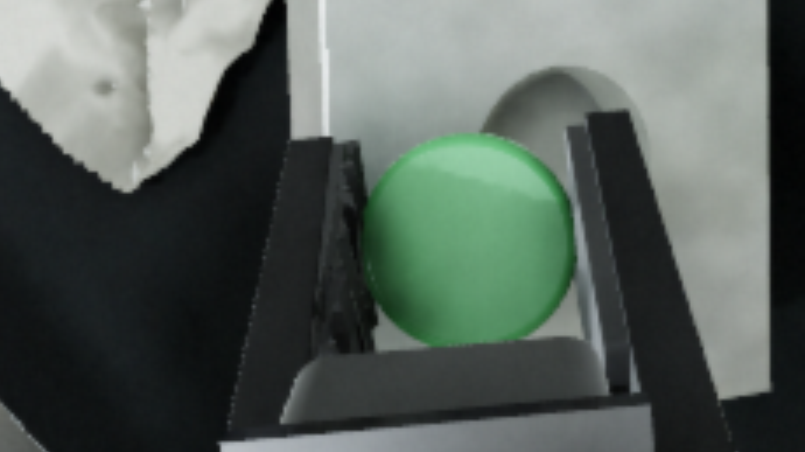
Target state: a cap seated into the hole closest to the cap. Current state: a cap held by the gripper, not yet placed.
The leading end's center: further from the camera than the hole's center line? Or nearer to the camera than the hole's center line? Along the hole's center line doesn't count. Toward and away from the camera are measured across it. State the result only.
nearer
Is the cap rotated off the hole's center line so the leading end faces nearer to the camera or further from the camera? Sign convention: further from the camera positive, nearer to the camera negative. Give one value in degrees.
25
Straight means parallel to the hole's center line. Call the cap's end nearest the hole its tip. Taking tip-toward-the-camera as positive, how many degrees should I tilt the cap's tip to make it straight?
25 degrees
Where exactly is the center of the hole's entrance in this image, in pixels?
(565, 163)
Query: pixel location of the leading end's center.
(474, 230)
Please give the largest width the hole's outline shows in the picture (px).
196 px
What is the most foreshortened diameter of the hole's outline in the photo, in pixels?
174 px
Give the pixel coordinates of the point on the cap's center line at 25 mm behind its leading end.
(468, 244)
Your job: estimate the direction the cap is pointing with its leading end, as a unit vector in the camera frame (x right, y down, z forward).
[0.01, 0.02, 1.00]
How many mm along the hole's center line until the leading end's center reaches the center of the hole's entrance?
10.5 mm
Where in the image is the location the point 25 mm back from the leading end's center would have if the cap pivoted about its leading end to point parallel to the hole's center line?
(539, 255)
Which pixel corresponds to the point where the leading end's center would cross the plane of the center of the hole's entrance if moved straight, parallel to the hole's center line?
(451, 221)
